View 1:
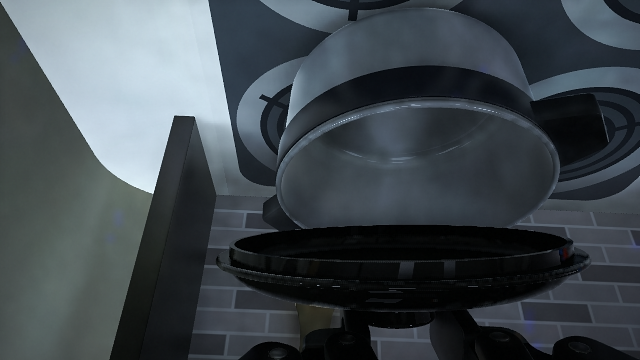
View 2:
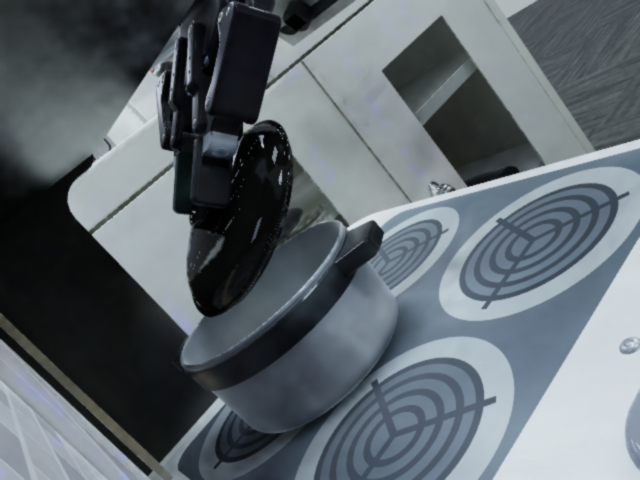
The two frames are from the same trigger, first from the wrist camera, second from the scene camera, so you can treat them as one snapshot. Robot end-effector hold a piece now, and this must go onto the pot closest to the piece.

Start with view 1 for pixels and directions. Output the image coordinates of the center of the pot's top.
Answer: (411, 196)
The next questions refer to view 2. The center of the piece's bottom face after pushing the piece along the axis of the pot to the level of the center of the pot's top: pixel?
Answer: (278, 259)
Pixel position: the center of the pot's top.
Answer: (259, 288)
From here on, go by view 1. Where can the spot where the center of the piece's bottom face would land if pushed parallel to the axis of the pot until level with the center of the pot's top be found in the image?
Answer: (386, 160)
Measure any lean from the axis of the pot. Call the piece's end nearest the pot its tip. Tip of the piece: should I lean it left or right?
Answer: Left.
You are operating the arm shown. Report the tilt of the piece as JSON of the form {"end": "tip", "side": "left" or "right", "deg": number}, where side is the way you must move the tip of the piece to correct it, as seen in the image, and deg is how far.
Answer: {"end": "tip", "side": "left", "deg": 2.9}
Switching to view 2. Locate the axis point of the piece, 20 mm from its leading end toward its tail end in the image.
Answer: (212, 208)
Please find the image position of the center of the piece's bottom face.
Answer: (242, 219)
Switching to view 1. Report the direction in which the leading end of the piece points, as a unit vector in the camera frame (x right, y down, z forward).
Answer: [-0.03, -1.00, 0.02]
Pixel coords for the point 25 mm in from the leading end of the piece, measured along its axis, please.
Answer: (393, 307)
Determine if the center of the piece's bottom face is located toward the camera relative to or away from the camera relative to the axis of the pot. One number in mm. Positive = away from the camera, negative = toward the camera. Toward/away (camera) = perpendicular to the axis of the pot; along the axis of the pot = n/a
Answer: -29.5
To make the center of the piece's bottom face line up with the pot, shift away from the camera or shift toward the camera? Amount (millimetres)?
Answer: Away, 29.5 mm
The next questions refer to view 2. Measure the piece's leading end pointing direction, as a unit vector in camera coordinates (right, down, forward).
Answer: [0.82, 0.29, 0.49]
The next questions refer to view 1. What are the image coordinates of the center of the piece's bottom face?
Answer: (391, 237)
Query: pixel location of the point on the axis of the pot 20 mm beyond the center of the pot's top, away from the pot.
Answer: (415, 237)
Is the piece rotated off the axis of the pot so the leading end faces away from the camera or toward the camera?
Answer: Toward
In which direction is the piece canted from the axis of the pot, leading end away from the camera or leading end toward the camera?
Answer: Toward
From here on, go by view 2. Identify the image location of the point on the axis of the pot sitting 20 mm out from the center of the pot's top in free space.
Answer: (236, 263)
